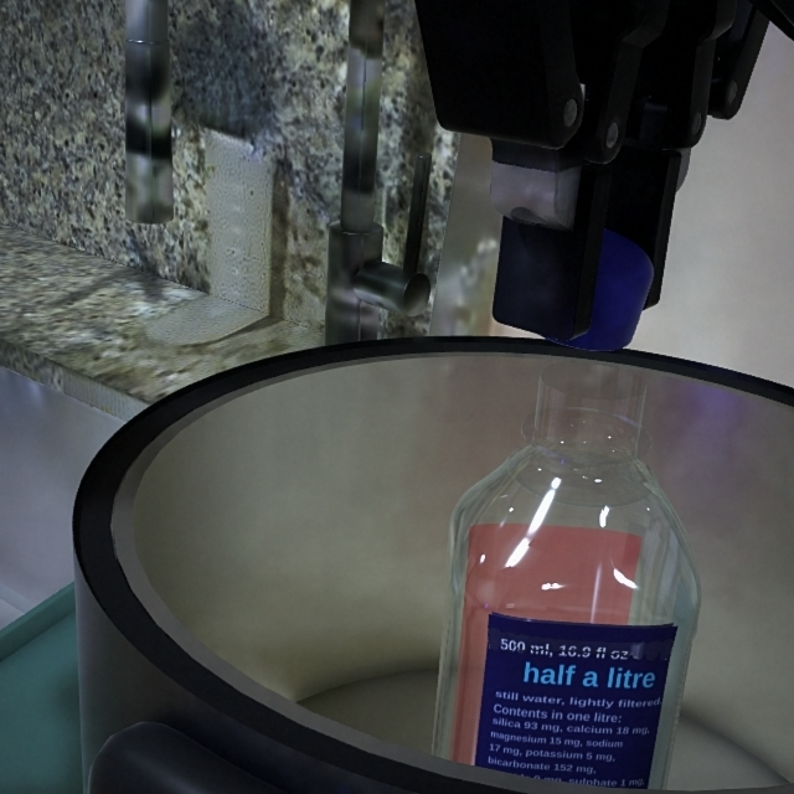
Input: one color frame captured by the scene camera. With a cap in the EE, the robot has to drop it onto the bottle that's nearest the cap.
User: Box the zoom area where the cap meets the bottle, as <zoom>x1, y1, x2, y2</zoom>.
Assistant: <zoom>370, 110, 700, 440</zoom>
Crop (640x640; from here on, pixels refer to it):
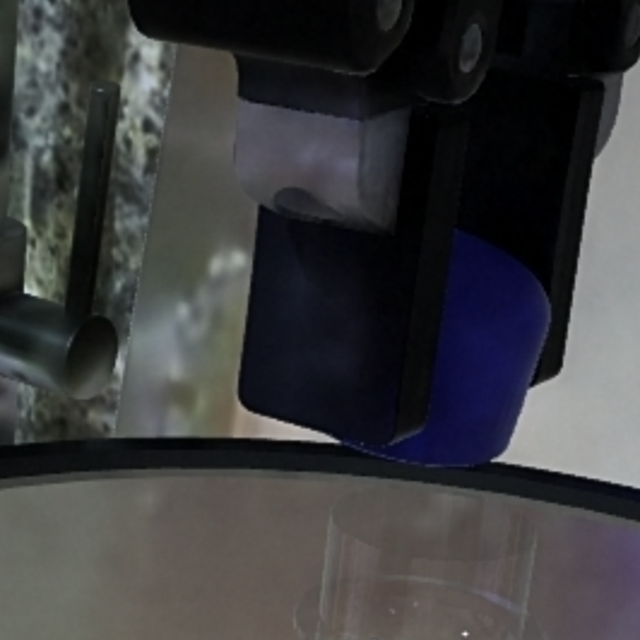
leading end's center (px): [384, 405]
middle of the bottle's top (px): [433, 522]
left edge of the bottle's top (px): [329, 509]
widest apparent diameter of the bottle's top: 208 px
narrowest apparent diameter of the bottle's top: 72 px
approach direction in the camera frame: [-0.06, 0.92, 0.38]
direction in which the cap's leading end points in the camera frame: [-0.23, 0.85, 0.47]
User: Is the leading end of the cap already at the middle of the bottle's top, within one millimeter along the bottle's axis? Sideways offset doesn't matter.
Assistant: no
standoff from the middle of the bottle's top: 14 mm
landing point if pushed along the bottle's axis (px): [371, 515]
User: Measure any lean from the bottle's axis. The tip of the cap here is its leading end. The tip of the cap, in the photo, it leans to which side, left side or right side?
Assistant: left
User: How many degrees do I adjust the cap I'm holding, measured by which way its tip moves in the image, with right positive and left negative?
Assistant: 11°
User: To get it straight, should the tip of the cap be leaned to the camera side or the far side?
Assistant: Lean it 5° to the camera side.
